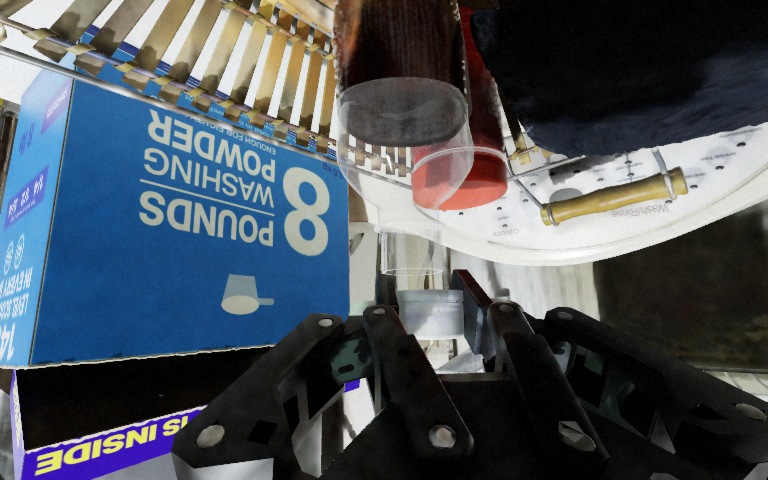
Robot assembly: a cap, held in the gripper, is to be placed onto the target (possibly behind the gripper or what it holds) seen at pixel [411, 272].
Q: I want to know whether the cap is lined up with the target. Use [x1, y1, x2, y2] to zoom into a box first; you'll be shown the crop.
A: [350, 240, 520, 410]
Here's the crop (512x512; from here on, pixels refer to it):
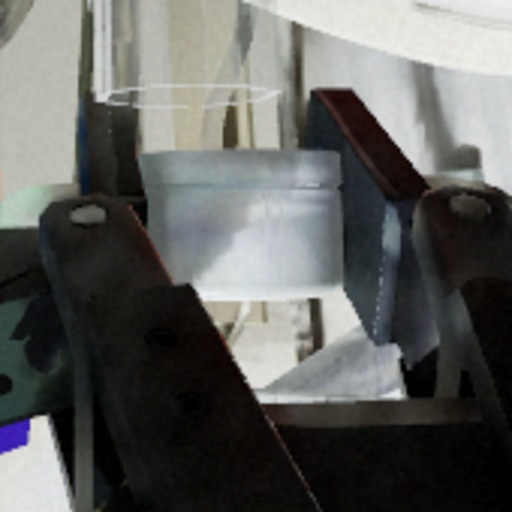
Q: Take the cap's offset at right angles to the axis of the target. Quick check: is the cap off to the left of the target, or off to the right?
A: It's off to the right.
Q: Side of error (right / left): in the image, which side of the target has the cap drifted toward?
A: Right
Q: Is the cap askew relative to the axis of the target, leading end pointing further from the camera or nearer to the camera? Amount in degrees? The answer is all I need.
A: 1 degree nearer
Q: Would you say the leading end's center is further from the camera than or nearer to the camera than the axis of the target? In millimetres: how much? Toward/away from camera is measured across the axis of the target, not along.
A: Hard to tell from this view: somewhere between 3.0 mm nearer and 12.0 mm further. A closer look or another angle would help.
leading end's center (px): [231, 154]
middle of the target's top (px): [185, 96]
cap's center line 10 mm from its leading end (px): [233, 225]
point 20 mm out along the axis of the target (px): [190, 242]
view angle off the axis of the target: 83 degrees
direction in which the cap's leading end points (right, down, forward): [-0.01, -0.98, 0.20]
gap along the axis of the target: 7.7 mm
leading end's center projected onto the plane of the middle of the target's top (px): [229, 101]
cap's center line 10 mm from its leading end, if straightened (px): [234, 225]
